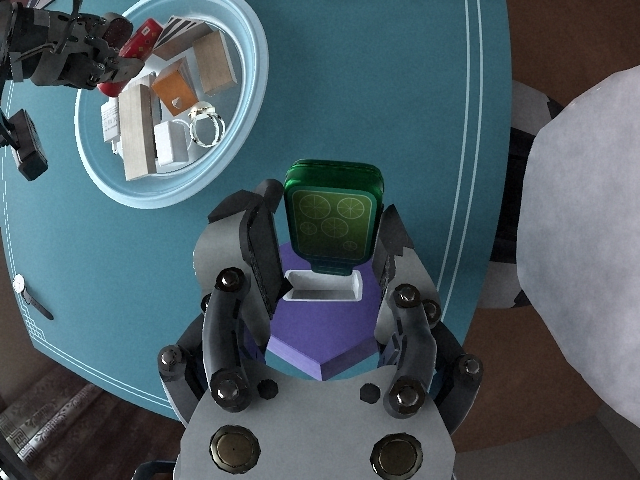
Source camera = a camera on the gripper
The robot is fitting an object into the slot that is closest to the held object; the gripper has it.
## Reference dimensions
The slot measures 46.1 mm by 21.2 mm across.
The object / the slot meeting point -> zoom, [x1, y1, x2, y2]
[220, 130, 430, 340]
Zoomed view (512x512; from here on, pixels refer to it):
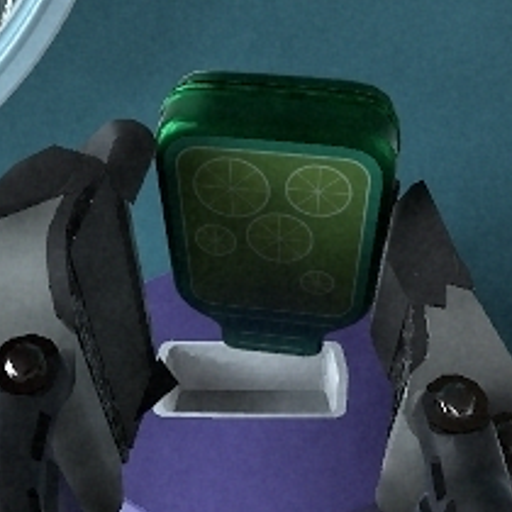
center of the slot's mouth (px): [249, 378]
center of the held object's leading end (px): [275, 328]
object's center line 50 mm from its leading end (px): [277, 161]
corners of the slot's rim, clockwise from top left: [166, 344], [336, 345], [340, 413], [158, 412]
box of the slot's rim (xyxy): [158, 344, 340, 413]
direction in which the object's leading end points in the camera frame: [0.03, 0.66, 0.75]
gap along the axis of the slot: 22.0 mm
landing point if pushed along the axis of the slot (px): [275, 378]

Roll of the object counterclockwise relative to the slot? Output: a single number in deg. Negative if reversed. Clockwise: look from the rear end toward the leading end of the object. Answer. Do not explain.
-7

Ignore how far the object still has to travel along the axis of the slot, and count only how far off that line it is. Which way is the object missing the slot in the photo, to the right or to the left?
It's missing it to the right.

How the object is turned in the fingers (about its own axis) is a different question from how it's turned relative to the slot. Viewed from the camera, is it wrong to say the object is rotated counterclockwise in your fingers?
Yes

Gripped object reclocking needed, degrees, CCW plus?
+6°

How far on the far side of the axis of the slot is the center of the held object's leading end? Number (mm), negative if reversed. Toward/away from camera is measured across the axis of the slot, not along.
-0.3

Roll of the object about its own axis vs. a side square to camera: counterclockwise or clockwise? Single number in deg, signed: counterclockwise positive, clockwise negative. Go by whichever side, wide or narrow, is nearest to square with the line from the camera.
-7
